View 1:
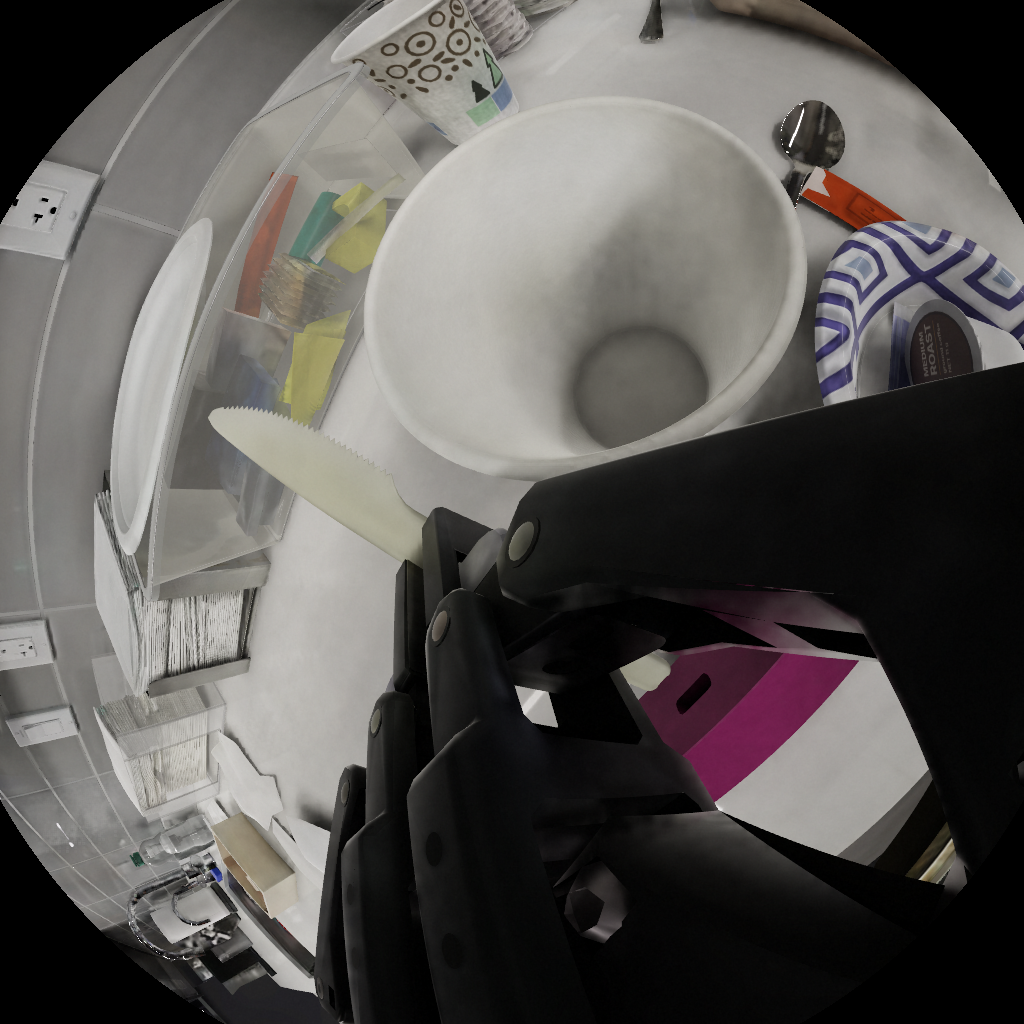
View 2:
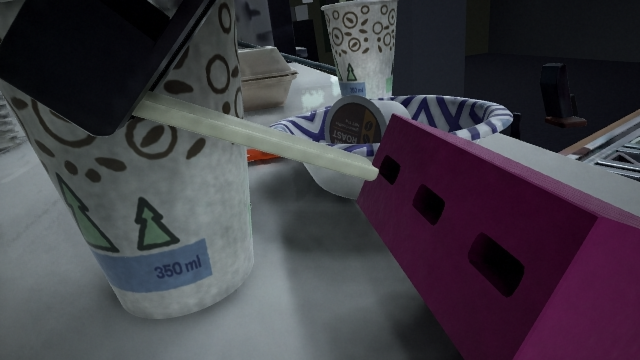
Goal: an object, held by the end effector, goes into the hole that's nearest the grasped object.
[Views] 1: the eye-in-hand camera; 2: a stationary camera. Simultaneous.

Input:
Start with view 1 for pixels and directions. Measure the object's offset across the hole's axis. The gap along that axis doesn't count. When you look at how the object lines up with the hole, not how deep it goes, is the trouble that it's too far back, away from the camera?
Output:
No
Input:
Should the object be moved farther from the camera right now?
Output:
Yes
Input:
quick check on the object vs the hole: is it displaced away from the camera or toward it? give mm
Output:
toward the camera, 4.1 mm
